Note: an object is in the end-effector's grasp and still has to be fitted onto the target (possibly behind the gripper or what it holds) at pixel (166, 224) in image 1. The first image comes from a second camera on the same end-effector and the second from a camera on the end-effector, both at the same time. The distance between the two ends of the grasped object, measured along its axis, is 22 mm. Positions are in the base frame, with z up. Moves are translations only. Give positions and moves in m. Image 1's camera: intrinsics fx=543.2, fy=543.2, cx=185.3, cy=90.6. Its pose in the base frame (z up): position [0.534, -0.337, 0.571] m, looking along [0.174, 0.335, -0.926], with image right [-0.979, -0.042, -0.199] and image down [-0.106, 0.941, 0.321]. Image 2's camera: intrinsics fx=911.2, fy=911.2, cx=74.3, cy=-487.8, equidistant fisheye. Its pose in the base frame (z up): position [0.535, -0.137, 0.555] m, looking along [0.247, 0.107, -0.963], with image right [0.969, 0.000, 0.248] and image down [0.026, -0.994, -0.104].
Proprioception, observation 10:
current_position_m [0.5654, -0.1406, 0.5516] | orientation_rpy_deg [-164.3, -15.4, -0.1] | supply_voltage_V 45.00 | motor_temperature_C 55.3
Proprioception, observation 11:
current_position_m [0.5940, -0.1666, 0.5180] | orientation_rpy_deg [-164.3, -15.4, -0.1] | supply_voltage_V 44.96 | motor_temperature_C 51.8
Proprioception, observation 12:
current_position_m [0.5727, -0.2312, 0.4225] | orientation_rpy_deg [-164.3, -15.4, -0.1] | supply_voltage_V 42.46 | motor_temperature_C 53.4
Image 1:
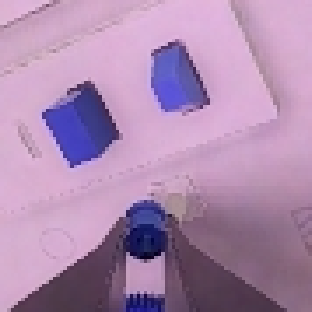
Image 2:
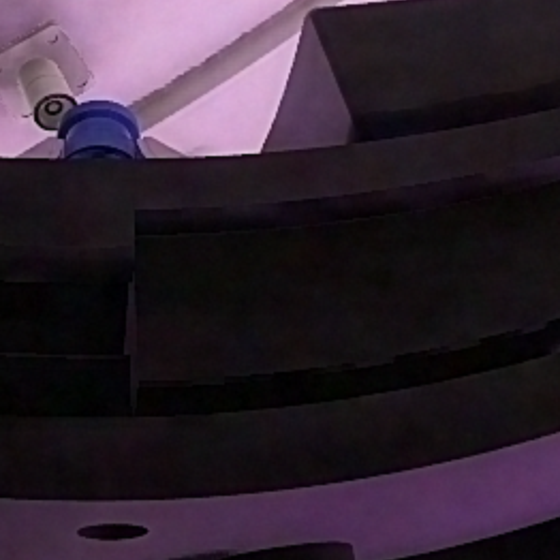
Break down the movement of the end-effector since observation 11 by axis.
[-0.0213, -0.0646, -0.0955]
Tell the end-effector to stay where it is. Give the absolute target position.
[0.5727, -0.2312, 0.4225]
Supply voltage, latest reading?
42.46 V
